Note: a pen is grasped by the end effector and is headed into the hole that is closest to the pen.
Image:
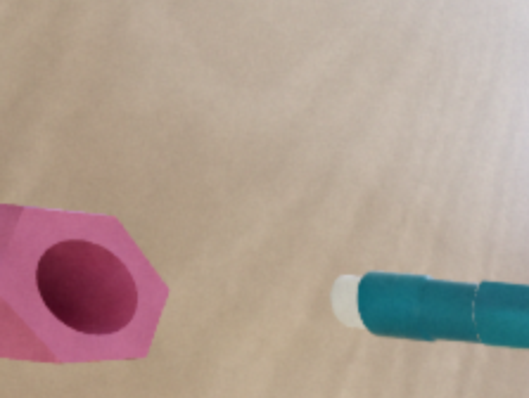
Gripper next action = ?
Swing the pen's back end 8° nearer to the camera, pivoting on its leading end. Shift the pen 1.5 mm toward the bottom of the picture. Then guide it straight in.

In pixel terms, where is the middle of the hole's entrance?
(89, 288)

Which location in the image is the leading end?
(344, 301)

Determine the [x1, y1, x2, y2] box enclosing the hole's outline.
[36, 239, 137, 335]

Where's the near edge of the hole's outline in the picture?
(36, 283)

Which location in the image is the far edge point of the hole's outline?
(137, 292)

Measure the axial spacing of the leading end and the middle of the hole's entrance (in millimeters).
34.1 mm

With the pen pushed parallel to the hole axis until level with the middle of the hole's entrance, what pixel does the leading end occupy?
(85, 275)
